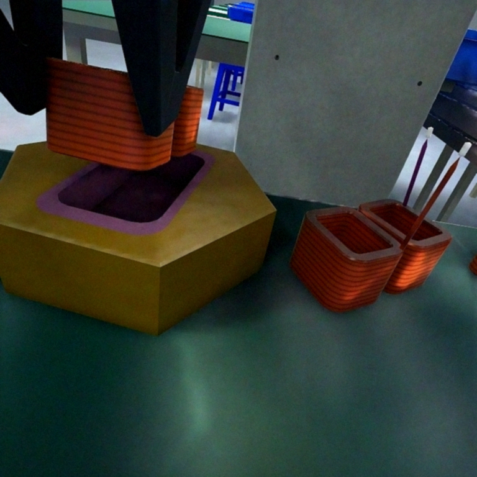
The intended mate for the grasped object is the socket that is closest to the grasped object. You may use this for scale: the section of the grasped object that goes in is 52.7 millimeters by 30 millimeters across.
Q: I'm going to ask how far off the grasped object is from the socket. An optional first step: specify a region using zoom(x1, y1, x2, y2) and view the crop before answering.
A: zoom(0, 30, 270, 300)
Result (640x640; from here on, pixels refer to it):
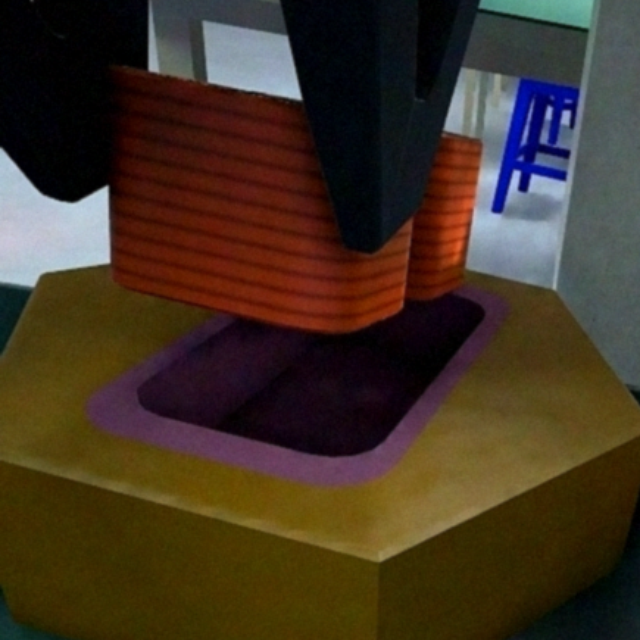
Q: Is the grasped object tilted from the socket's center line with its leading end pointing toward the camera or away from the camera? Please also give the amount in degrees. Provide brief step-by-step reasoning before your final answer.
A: If it were straight, the grasped object would be seen about 68° from end-on
It's seen about 79° from end-on
Its upper end leans 79 - 68 = 11° away from the camera, so its leading end points toward the camera
So: Toward, 11 deg
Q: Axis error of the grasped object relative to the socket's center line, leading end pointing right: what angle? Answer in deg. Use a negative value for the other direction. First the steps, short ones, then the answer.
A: Leading end at (317, 283)
10 mm back along its center line: (322, 208)
If it were straight, that would be at (315, 211)
The difference has a component of 6.8 px right
At about 7.82 px/mm, that's 6.8 / 7.82 = 0.9 mm
Its upper end leans asin(0.9 / 10) = 5° that way, so its leading end points left
So: -5
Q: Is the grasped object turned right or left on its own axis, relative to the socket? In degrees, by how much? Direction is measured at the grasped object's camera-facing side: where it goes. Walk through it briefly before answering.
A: Across its leading end, its midline runs from (218, 259) to (419, 307)
Matched to the socket, that would run from (218, 259) to (419, 307)
So it's rolled about 0°
So: 0 deg
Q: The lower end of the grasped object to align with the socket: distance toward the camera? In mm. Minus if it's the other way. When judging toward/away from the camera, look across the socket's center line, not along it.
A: 4.1
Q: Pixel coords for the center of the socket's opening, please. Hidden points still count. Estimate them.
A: (337, 345)
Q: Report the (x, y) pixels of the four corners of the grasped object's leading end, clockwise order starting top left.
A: (83, 281), (305, 245), (472, 284), (336, 342)
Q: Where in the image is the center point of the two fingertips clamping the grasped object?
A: (240, 207)
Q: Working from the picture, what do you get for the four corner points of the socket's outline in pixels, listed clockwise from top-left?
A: (110, 403), (321, 263), (495, 304), (362, 468)
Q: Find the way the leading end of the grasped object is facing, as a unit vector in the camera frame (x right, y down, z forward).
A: [-0.19, 0.90, 0.39]
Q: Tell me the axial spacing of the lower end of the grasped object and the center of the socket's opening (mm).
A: 7.4 mm
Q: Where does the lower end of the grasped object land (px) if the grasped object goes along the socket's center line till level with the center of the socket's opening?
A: (318, 331)
